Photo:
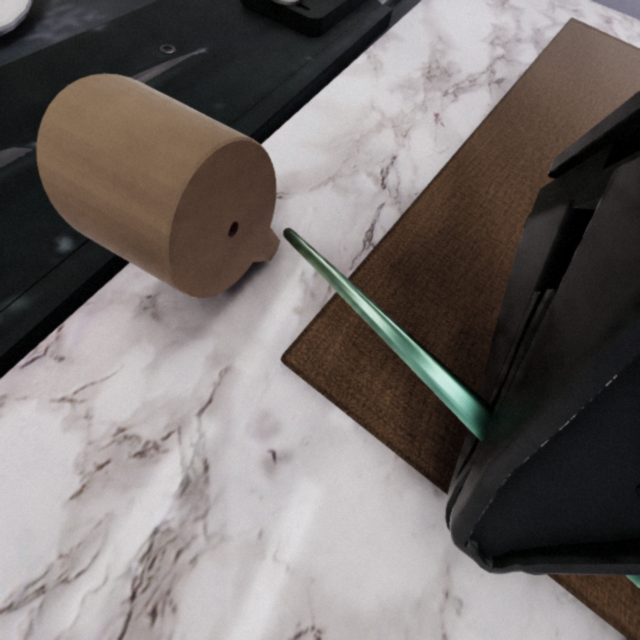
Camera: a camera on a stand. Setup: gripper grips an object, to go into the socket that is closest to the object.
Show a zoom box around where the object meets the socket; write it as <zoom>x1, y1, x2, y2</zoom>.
<zoom>210, 110, 410, 310</zoom>
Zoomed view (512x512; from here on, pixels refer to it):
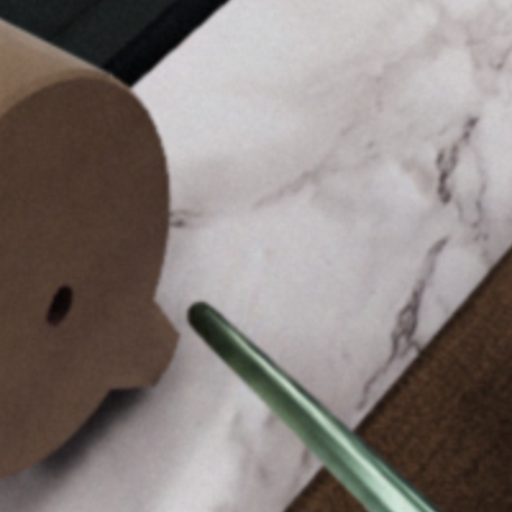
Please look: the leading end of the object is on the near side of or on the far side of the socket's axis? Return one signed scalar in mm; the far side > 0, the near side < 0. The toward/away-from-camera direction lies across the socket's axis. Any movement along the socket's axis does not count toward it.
-3
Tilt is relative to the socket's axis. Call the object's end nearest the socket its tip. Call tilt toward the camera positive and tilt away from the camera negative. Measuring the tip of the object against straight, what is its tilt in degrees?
-6°
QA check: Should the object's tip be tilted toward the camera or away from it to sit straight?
The tip should be tilted 6° toward the camera.
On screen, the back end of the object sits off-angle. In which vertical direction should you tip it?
Up
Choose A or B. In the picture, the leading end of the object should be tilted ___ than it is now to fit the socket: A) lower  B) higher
A
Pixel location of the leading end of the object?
(191, 307)
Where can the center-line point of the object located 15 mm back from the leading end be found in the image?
(291, 402)
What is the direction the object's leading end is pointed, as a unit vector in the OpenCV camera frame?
[-0.70, -0.70, 0.13]
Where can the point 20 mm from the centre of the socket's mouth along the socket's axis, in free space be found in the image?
(210, 388)
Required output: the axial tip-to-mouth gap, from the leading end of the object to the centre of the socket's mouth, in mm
15
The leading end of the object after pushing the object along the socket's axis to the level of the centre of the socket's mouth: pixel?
(70, 242)
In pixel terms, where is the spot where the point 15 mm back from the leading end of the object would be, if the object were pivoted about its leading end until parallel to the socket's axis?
(315, 374)
